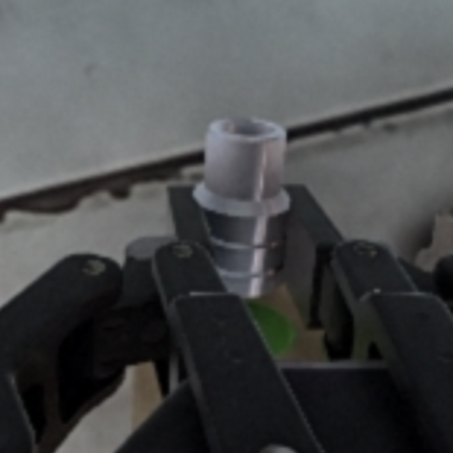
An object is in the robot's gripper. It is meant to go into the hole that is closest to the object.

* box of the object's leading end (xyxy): [188, 251, 284, 299]
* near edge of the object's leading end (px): (233, 298)
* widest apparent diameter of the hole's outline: 95 px
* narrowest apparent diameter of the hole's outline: 53 px
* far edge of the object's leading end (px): (238, 251)
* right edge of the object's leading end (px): (284, 279)
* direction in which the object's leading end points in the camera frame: [0.00, 0.95, 0.31]
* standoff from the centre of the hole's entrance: 19.4 mm
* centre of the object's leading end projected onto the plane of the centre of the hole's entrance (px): (231, 333)
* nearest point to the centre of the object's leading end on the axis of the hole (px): (250, 268)

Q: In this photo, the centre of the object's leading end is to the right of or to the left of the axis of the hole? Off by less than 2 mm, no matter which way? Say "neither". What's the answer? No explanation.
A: left

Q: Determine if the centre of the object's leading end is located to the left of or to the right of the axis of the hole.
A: left

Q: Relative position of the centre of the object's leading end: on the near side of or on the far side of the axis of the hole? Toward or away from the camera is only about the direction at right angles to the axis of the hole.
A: near side

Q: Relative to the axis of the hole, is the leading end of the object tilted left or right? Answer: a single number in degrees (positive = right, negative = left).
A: 0
